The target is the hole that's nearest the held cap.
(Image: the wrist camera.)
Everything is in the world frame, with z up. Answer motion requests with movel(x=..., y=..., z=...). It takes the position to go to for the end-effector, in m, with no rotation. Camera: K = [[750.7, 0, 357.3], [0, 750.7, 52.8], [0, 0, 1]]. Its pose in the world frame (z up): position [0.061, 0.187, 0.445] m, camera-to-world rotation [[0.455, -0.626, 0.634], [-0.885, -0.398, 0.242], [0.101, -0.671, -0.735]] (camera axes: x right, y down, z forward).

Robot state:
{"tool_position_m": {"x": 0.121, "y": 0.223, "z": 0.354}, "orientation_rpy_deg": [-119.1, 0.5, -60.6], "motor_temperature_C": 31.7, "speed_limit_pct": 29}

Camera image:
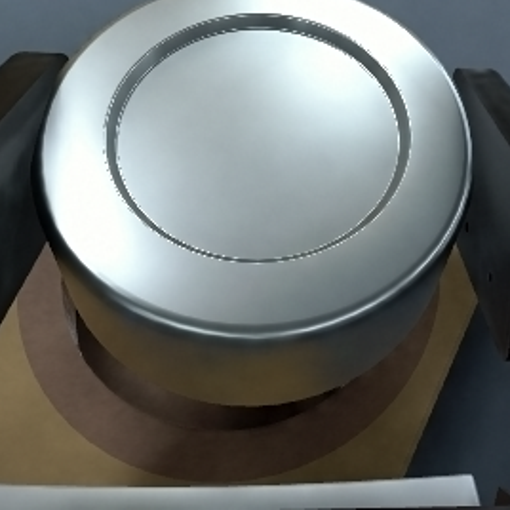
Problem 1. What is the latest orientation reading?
[-119.1, 0.5, -60.6]
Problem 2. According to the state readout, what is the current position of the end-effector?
{"x": 0.121, "y": 0.223, "z": 0.354}
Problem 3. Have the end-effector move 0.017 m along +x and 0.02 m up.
movel(x=0.138, y=0.223, z=0.374)
